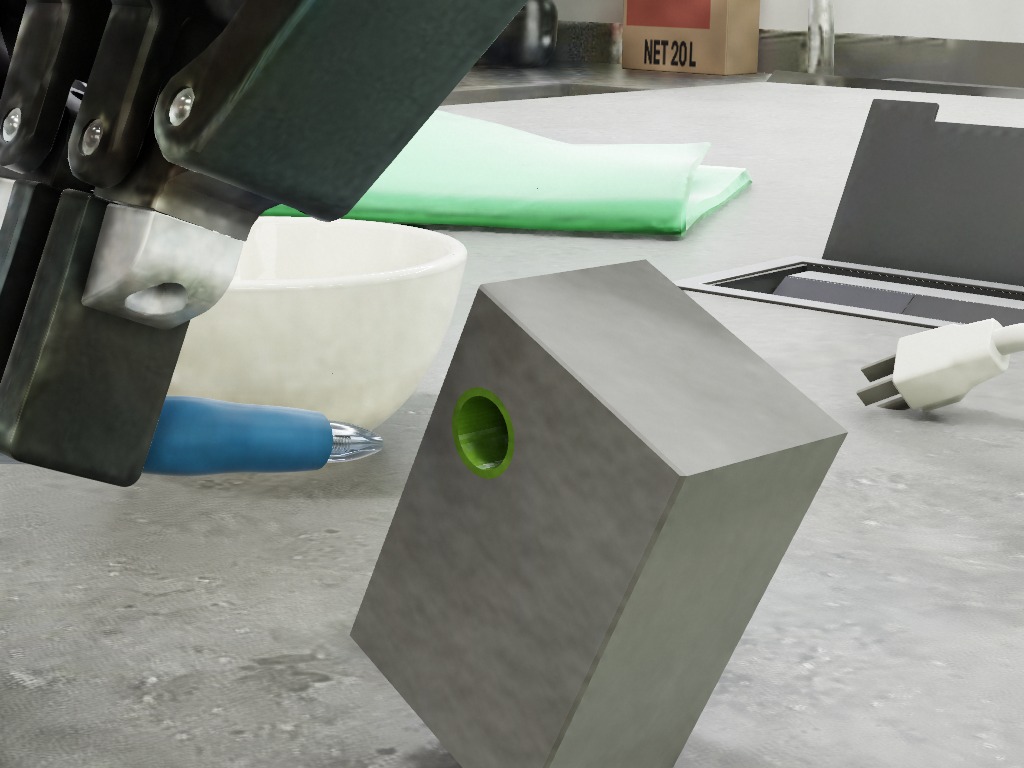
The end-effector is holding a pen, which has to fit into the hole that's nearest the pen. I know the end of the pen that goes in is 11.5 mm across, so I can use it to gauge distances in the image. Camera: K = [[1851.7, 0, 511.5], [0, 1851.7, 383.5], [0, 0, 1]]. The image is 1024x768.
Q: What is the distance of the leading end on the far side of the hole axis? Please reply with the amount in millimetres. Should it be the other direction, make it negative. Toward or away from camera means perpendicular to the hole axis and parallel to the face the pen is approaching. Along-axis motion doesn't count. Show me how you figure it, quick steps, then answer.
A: Leading end at [377, 442], hole at [482, 433]
Gap along the axis ≈ 24.1 mm
Pushed straight in, it lands at [485, 419]
Its miss has a component of 5.3 px toward the camera
Scale that way ≈ 3.75 px/mm
Offset = 5.3 / 3.75 = 1.4 mm
Answer: -1.4

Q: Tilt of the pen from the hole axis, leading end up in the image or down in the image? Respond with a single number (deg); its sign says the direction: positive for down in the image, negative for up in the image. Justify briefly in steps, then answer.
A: Leading end at [377, 442]
30 mm back along its center line: [228, 437]
If it were straight, that would be at [227, 475]
The difference has a component of 36.8 px up in the image
At about 6.47 px/mm, that's 36.8 / 6.47 = 5.7 mm
Its back end leans asin(5.7 / 30) = 11° that way, so its leading end points down in the image
Answer: +11

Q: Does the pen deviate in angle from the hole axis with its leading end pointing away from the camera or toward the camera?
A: away
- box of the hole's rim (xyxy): [457, 395, 508, 470]
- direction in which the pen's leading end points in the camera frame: [0.72, 0.05, 0.70]
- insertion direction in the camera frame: [0.73, -0.15, 0.67]
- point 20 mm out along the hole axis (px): [394, 452]
